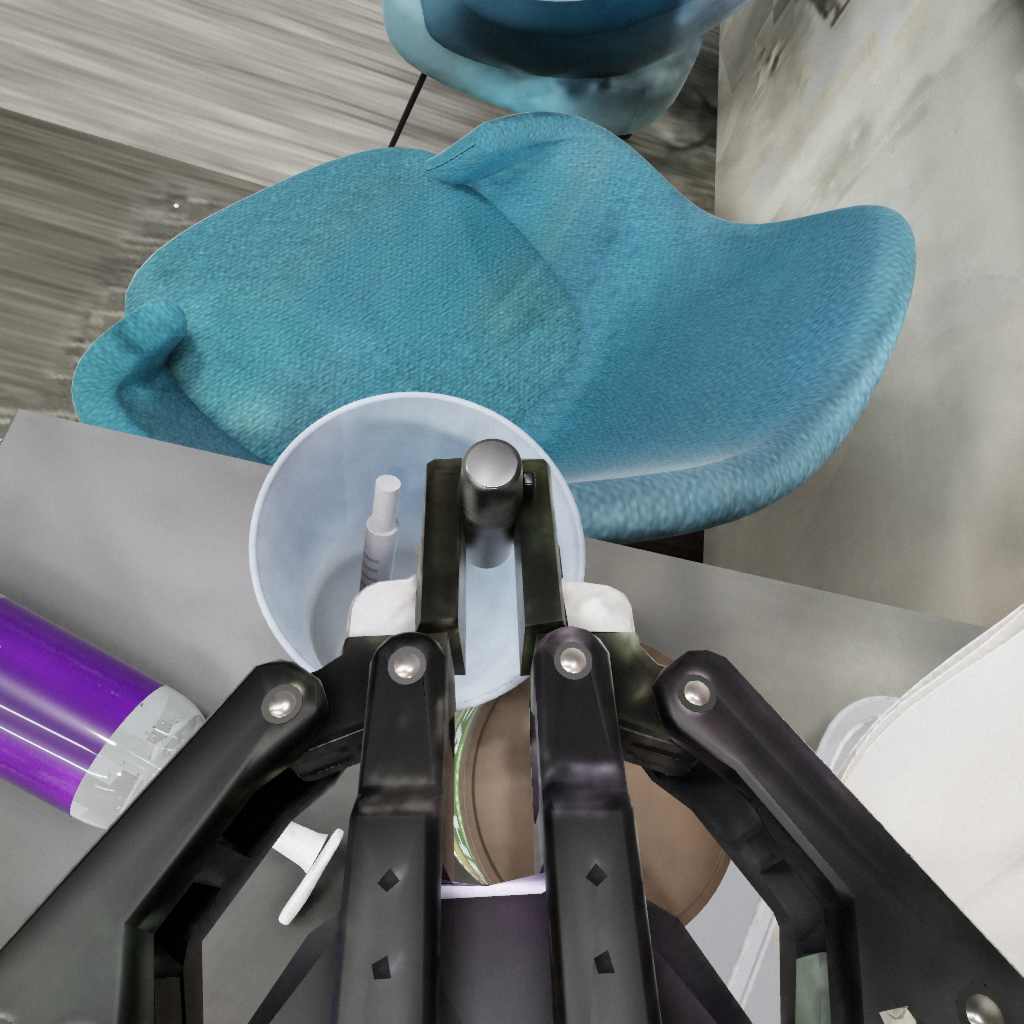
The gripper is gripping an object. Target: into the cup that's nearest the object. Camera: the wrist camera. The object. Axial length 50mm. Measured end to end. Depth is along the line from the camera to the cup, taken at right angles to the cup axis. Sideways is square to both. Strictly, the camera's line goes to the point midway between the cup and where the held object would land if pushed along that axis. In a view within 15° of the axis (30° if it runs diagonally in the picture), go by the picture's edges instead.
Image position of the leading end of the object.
(486, 543)

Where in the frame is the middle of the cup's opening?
(427, 539)

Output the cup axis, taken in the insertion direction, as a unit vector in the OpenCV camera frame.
[-0.25, 0.34, 0.91]

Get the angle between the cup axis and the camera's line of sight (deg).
19°

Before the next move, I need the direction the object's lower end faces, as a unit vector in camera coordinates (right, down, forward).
[-0.05, 0.31, 0.95]

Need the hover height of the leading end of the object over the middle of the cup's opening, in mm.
26 mm

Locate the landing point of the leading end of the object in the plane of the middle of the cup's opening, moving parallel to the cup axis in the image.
(465, 572)

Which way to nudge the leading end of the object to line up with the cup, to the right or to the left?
Left

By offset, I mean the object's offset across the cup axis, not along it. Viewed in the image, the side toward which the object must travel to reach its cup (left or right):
Left

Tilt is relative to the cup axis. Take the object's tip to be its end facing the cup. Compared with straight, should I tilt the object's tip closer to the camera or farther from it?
Closer to the camera.

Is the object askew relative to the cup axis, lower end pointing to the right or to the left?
Right

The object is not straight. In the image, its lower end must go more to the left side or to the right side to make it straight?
left

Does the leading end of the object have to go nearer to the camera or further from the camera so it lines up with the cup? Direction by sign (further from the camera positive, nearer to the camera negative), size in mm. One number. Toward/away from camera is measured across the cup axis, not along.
+3
